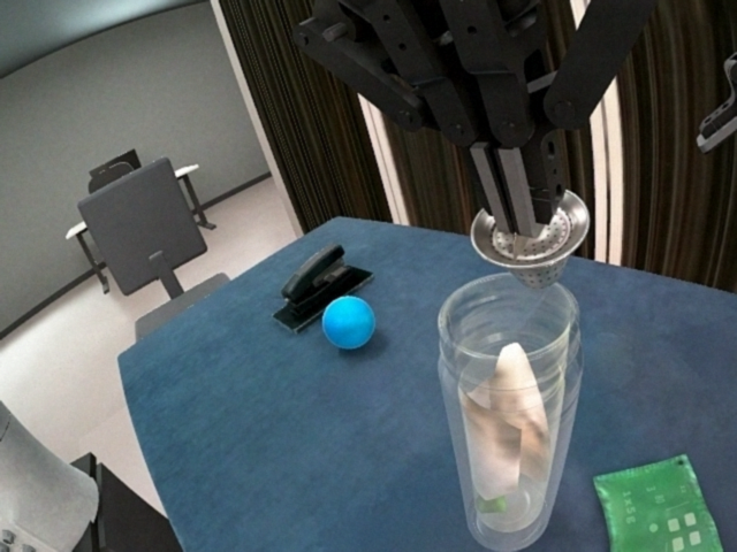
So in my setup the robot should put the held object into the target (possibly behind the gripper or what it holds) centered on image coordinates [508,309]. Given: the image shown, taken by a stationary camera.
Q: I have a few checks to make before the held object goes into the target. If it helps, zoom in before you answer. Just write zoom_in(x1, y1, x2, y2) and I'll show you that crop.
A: zoom_in(400, 110, 720, 430)
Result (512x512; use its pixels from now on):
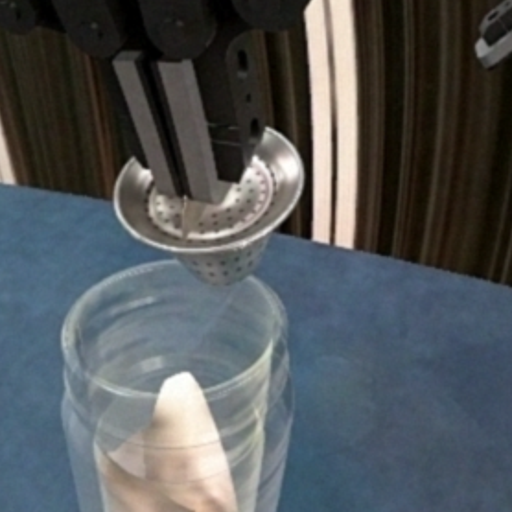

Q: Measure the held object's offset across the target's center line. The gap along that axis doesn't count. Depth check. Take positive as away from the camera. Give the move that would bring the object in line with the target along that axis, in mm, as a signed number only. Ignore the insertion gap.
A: -22.0

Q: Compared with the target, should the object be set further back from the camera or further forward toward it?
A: Further forward

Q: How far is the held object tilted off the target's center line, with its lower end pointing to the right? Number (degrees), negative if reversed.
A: 7.3

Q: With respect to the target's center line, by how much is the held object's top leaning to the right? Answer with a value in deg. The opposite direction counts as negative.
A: -7.3

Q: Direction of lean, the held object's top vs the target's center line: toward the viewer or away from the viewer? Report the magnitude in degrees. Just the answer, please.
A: Toward, 15.1°

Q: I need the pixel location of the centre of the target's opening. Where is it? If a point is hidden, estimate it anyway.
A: (173, 319)

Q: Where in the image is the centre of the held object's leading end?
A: (223, 256)

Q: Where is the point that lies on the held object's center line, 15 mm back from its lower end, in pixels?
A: (215, 215)

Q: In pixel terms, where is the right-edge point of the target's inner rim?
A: (274, 314)

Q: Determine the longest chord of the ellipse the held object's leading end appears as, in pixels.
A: 78 px

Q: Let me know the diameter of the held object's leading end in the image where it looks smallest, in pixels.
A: 59 px

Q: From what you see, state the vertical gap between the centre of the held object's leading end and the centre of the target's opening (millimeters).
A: 3.0 mm

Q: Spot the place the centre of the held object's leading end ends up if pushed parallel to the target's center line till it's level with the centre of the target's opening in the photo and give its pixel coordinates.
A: (224, 265)
